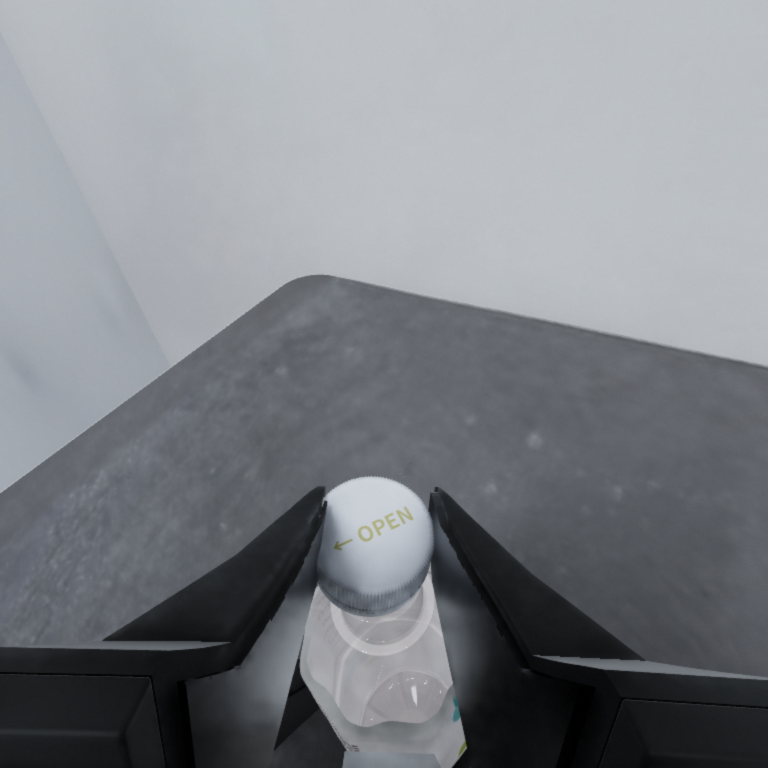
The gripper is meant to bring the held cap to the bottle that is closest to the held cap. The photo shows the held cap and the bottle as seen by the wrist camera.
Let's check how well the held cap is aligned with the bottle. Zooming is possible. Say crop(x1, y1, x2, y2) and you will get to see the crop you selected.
crop(280, 490, 500, 710)
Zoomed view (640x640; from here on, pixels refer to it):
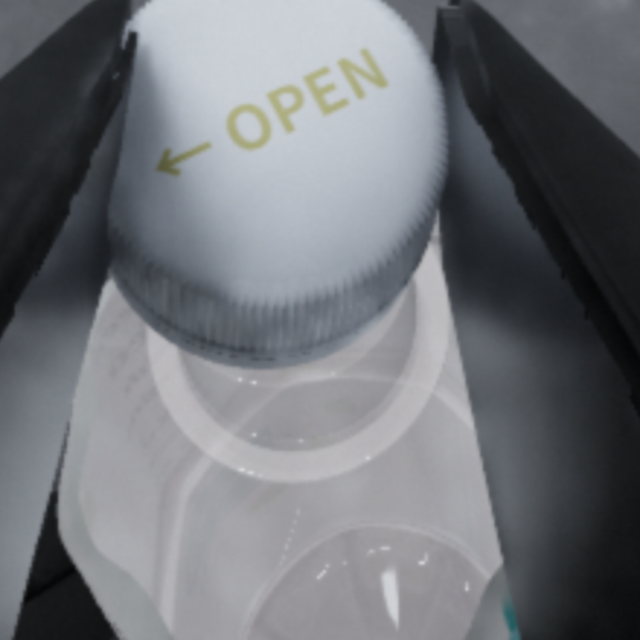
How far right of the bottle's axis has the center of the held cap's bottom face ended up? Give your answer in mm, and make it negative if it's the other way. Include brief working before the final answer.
Lower end at [262, 190], bottle at [284, 251]
Gap along the axis ≈ 12.5 mm
Pushed straight on, it lands at [278, 254]
Its miss has a component of 6.5 px left
Scale that way ≈ 10.53 px/mm
Offset = 6.5 / 10.53 = 0.6 mm
=> -0.6
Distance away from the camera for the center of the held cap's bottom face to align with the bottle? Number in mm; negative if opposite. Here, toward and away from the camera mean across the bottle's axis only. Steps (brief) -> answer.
Lower end at [262, 190], bottle at [284, 251]
Gap along the axis ≈ 12.5 mm
Pushed straight on, it lands at [278, 254]
Its miss has a component of 1.2 px closer to the camera
Scale that way ≈ 10.16 px/mm
Offset = 1.2 / 10.16 = 0.1 mm
=> 0.1
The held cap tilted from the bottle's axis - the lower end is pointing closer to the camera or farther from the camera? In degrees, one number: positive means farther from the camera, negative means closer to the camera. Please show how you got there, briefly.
Lower end at [262, 190]
10 mm back along its center line: [267, 140]
If it were straight, that would be at [248, 132]
The difference has a component of 11.9 px closer to the camera
At about 10.78 px/mm, that's 11.9 / 10.78 = 1.1 mm
Its top leans asin(1.1 / 10) = 6° that way, so its lower end points farther from the camera
=> 6
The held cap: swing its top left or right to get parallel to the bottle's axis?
Left
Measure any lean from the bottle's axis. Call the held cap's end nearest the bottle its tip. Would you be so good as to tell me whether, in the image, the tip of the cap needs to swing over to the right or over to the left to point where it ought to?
It needs to swing 8° over to the right.
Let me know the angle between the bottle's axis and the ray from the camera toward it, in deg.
26°
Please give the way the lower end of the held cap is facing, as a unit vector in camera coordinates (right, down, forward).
[-0.06, 0.69, 0.72]
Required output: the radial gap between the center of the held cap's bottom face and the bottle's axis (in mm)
0.6 mm
